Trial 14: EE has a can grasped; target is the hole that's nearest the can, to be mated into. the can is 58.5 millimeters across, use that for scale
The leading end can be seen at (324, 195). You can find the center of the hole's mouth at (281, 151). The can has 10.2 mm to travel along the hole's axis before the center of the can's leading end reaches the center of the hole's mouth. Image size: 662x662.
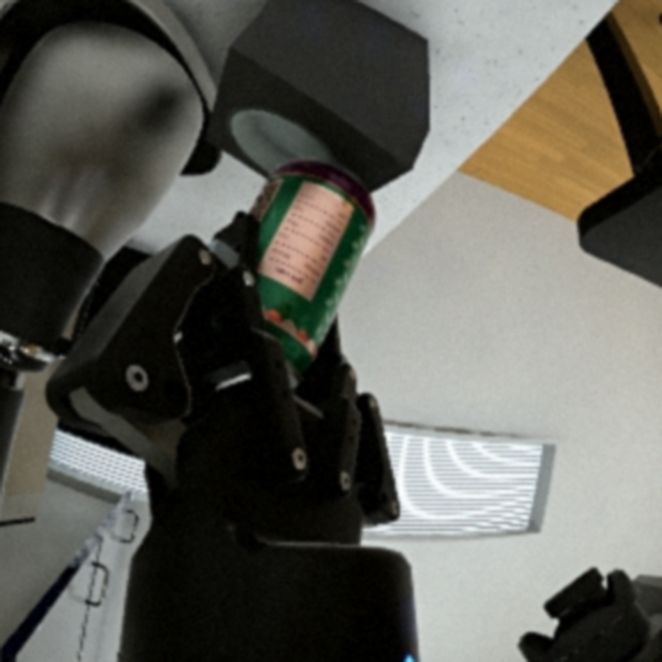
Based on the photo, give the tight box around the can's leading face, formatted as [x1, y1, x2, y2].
[278, 155, 374, 229]
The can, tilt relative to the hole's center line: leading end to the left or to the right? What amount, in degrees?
left, 1°
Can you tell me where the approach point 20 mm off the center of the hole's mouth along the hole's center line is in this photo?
(261, 181)
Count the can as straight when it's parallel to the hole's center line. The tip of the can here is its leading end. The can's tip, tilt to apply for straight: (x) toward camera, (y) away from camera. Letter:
x
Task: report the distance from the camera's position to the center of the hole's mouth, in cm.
21.4 cm
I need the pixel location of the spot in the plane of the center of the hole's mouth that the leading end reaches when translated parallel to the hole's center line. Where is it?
(333, 179)
